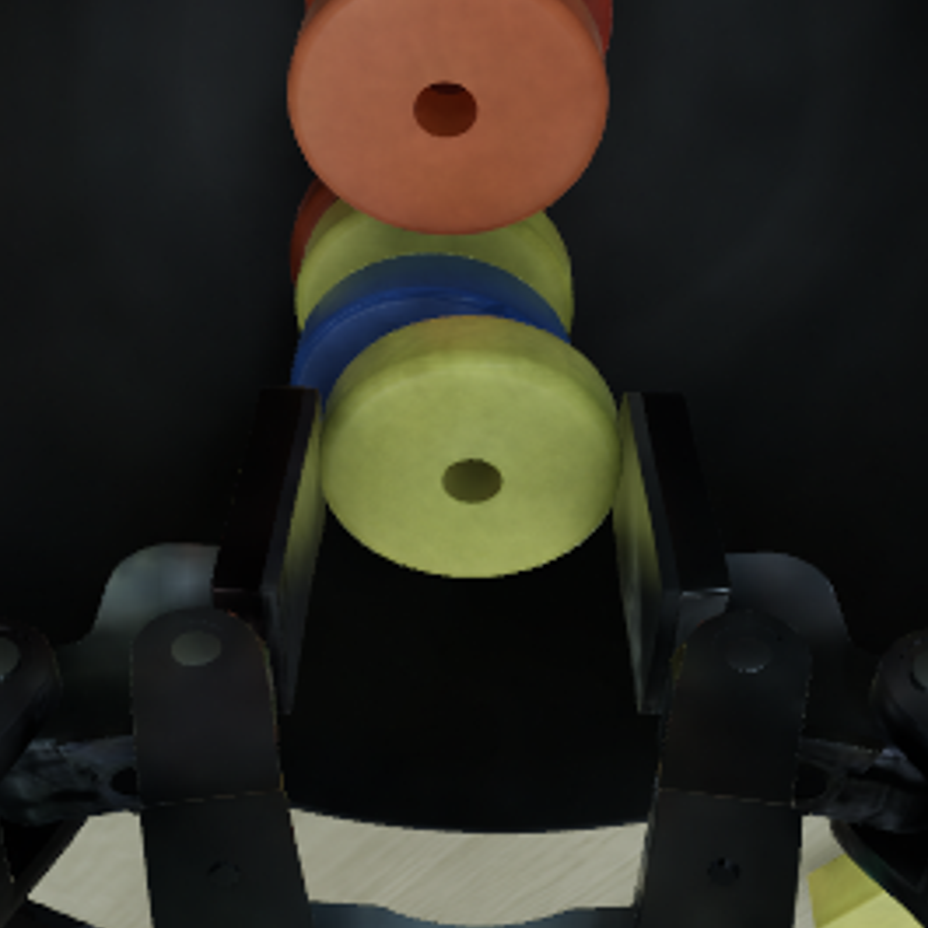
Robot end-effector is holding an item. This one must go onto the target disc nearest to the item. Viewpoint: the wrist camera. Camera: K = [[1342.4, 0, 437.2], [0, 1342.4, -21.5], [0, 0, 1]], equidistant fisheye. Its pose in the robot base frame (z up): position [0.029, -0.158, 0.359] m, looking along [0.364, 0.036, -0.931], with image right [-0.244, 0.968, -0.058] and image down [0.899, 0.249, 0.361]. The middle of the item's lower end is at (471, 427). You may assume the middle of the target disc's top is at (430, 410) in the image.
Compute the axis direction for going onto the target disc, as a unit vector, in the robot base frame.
[0.00, 0.00, -1.00]

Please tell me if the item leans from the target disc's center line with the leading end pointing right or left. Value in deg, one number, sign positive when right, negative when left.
-2

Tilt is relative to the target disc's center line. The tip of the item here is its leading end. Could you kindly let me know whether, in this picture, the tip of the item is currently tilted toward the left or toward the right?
The tip is tilted toward the left.

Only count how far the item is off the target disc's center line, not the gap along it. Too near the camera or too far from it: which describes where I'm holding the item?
Too near the camera.

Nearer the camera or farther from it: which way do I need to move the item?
Farther from it.

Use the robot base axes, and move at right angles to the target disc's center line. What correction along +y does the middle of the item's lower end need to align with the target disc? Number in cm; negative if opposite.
-0.48

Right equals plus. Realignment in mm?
-5.3 mm

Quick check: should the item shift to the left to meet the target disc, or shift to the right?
It should shift to the left.

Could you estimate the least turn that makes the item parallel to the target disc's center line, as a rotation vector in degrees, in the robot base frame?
[2, 1, 0]

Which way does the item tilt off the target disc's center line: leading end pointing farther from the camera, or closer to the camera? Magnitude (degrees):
farther, 1 degree

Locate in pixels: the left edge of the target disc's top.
(288, 397)

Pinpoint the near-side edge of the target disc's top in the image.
(438, 294)

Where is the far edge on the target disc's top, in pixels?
(424, 511)

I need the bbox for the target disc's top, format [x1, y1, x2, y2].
[288, 295, 573, 510]

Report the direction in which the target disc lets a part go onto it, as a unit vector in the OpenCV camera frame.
[0.06, -0.36, 0.93]

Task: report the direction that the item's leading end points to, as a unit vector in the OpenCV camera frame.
[0.03, -0.35, 0.94]

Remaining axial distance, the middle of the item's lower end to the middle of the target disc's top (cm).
0.50 cm

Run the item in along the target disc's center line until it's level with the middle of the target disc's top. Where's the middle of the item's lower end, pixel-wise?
(472, 402)
